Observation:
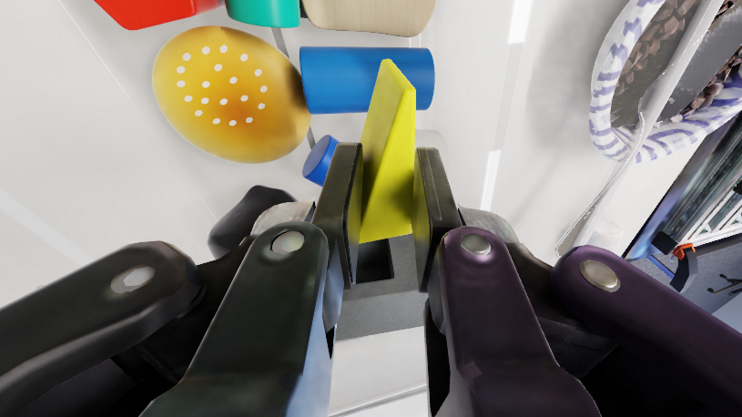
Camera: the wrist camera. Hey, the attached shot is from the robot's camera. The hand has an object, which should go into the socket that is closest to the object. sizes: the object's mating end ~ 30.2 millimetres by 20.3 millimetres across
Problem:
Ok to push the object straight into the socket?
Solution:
No. Roll the object 4° clockwise, as seen from its rear end. Shift the object 4.5 mm to the left and 18.5 mm away from the viewer. Then guide it straight in.

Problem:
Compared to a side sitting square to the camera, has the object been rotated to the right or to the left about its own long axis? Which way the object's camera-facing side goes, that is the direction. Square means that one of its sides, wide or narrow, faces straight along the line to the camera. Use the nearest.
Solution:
Right

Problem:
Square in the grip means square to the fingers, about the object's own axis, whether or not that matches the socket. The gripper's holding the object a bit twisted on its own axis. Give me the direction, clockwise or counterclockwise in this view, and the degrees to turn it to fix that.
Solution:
Clockwise, 11°
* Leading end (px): [376, 210]
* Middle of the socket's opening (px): [370, 256]
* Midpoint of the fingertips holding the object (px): [384, 173]
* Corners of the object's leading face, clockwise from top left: [346, 189], [394, 182], [413, 234], [353, 246]
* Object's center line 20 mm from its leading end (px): [371, 163]
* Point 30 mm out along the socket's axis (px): [365, 214]
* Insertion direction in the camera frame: [-0.01, 0.78, 0.63]
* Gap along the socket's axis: 48.2 mm
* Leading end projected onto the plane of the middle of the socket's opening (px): [382, 285]
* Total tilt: 2°
